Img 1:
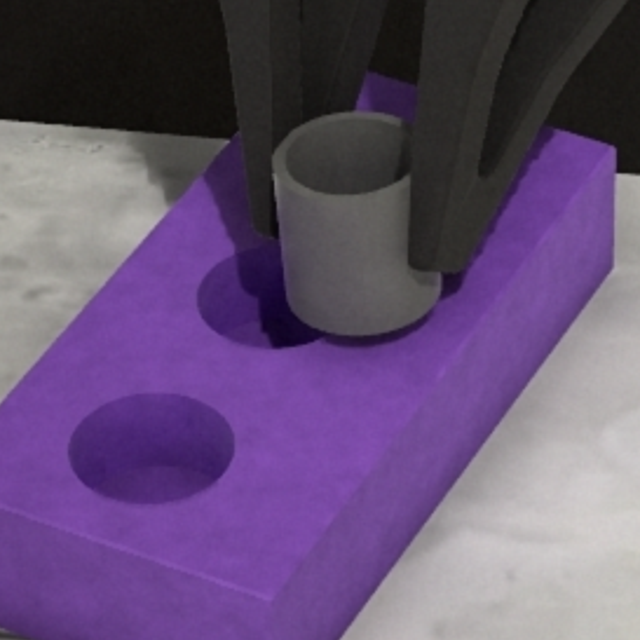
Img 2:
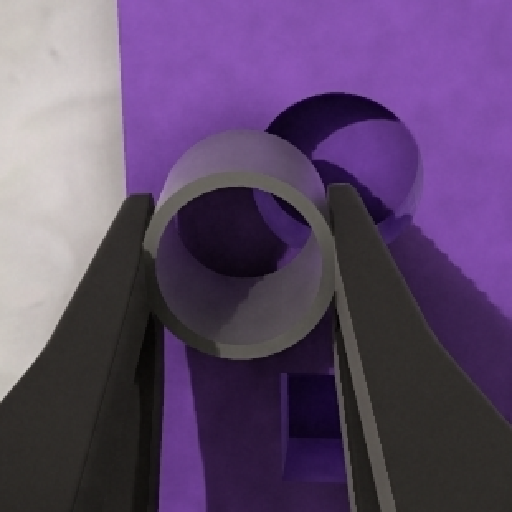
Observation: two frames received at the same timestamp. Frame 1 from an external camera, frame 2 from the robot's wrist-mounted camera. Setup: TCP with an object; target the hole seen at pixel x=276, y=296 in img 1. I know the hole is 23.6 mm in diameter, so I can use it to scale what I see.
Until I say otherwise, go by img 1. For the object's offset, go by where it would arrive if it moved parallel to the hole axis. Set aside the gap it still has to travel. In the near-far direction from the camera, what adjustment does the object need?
Move it farther from the camera.
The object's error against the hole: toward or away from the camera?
Toward
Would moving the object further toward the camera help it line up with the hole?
No
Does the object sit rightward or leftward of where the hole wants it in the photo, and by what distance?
Rightward, 13.0 mm
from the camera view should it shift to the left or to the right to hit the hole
to the left
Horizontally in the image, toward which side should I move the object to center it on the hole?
The left.
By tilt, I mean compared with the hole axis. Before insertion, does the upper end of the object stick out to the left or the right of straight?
left
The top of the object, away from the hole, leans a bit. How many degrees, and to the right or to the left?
3° to the left
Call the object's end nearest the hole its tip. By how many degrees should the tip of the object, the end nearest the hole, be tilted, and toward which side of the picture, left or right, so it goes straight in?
3° to the left
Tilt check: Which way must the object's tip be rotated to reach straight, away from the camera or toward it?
The tip must be rotated 4° away from the camera.
